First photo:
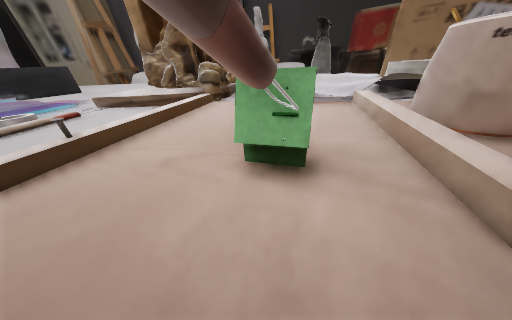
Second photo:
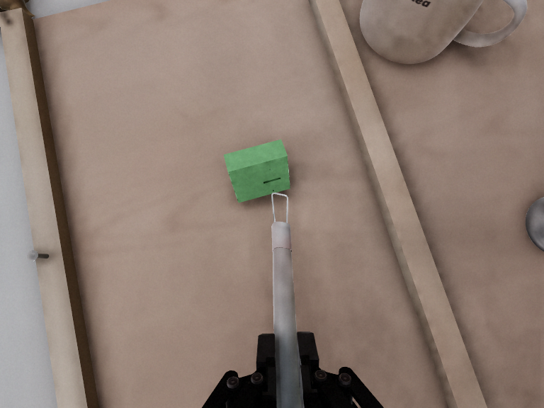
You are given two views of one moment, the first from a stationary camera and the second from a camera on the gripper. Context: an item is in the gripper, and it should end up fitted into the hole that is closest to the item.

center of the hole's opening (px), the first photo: [285, 114]
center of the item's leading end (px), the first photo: [287, 105]
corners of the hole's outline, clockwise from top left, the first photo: [272, 112], [299, 112], [298, 116], [272, 116]
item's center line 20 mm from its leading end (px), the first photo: [269, 85]
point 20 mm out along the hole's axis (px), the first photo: [280, 107]
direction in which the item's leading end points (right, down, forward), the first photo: [0.47, 0.02, 0.88]
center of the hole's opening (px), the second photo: [271, 180]
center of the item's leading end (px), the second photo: [279, 193]
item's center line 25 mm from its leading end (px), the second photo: [280, 221]
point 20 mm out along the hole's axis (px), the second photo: [279, 202]
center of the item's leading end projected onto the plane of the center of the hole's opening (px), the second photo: [274, 178]
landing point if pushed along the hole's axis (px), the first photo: [289, 110]
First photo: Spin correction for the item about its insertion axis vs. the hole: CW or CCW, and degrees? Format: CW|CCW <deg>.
CCW 24
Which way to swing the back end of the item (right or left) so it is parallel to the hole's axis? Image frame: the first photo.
right
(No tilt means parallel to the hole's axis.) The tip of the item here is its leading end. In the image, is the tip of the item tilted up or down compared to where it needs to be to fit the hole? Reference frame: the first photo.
down
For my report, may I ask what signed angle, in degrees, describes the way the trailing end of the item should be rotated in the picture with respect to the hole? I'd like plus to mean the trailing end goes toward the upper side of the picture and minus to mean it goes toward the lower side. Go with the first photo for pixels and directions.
-8°
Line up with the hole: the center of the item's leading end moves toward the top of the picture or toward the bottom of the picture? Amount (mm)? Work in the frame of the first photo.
2 mm down
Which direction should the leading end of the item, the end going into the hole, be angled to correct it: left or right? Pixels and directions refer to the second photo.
left
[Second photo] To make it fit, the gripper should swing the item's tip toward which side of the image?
Left
